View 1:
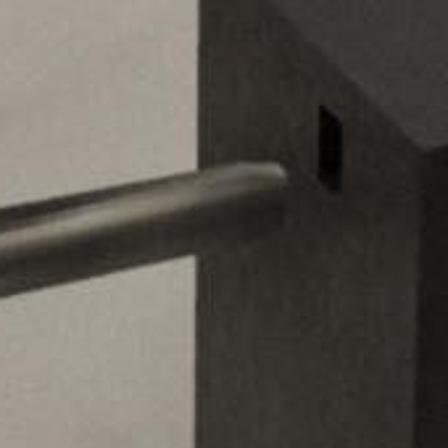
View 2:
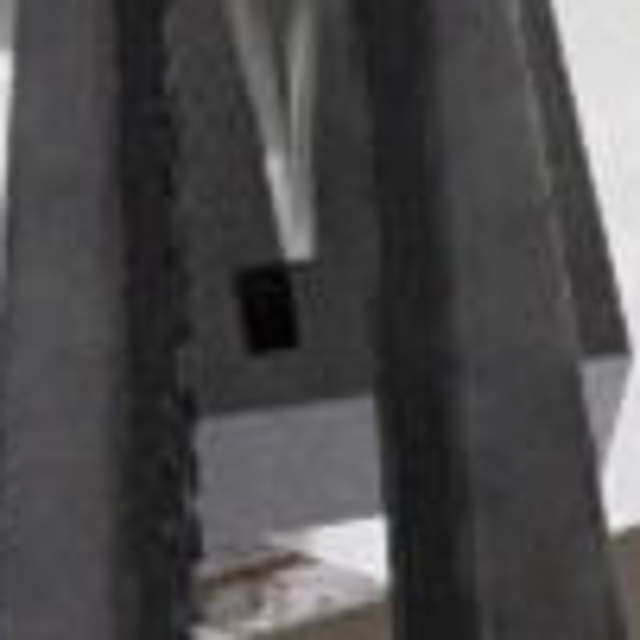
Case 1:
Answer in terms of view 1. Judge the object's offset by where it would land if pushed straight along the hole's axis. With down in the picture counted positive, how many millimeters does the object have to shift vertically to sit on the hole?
-3.1 mm
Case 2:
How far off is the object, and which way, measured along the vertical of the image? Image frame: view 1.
3.1 mm toward the bottom
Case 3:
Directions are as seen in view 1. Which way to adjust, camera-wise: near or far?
Near.
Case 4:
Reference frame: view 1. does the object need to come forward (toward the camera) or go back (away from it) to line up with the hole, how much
forward, 6.6 mm
